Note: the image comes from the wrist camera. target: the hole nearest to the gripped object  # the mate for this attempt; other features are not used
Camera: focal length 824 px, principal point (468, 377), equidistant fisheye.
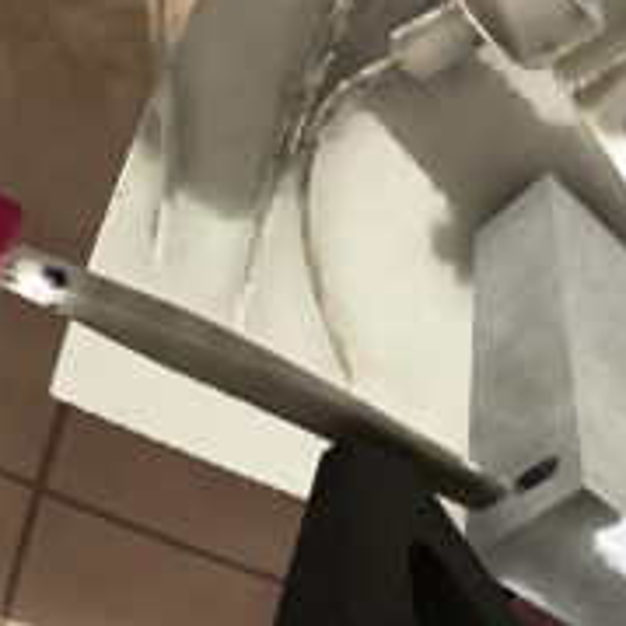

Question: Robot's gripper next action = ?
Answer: Tilt the gripped object's tail end 8° up in the image and 5° farther from the camera, pivoting on its leading end. Shift the gripped object 6.4 mm up in the image and 1.6 mm closer to the camera. Then slide it straight in.
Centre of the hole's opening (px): (535, 475)
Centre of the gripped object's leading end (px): (496, 499)
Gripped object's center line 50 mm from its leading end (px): (197, 356)
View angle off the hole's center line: 56°
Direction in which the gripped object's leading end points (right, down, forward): [0.74, 0.42, 0.52]
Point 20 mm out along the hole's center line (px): (438, 404)
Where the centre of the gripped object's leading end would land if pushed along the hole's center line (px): (506, 506)
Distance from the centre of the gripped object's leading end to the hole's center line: 6.6 mm
